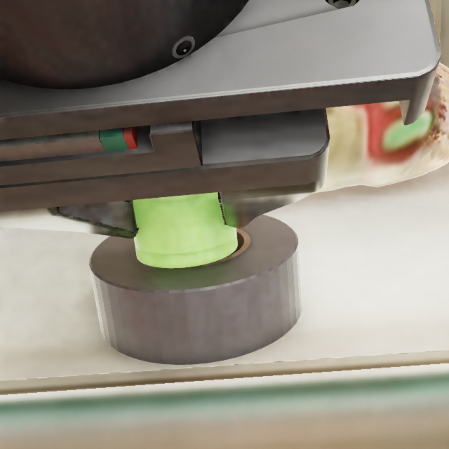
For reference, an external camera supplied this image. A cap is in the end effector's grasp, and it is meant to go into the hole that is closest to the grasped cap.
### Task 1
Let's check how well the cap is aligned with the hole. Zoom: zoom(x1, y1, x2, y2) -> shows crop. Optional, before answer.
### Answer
zoom(60, 140, 270, 350)
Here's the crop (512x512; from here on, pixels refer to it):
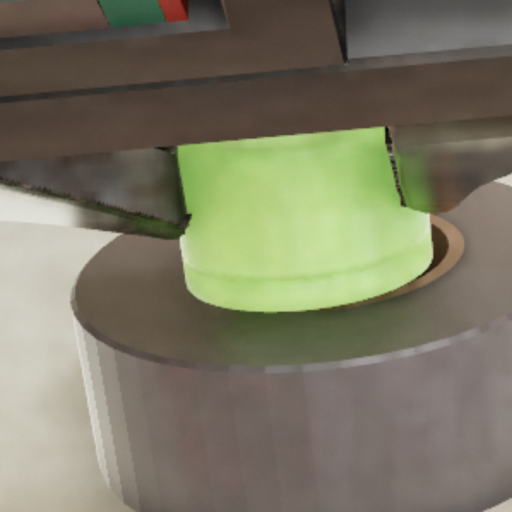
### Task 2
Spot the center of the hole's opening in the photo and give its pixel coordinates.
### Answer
(325, 254)
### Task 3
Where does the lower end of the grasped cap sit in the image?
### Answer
(310, 269)
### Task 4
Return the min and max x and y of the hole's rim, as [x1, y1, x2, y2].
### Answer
[201, 209, 447, 305]
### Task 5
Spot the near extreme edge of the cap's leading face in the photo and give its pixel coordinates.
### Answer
(314, 313)
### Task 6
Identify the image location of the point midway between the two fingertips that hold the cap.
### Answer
(303, 178)
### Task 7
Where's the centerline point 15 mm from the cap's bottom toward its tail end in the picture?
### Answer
(295, 149)
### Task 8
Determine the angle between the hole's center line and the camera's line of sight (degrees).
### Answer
68°
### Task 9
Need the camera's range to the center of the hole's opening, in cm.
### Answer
21.6 cm
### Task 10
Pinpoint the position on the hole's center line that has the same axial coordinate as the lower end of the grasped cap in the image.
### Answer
(321, 220)
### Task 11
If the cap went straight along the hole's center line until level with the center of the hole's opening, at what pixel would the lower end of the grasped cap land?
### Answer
(314, 305)
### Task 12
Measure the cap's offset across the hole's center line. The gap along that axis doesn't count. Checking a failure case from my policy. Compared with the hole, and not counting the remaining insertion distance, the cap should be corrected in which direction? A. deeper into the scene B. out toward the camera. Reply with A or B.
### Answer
A
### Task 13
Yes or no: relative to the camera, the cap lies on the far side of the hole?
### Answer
No
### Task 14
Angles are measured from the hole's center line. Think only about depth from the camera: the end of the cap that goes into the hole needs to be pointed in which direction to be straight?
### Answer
Away from the camera
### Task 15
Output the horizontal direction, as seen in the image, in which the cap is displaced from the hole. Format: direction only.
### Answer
left
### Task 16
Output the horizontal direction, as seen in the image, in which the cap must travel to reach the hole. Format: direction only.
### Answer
right
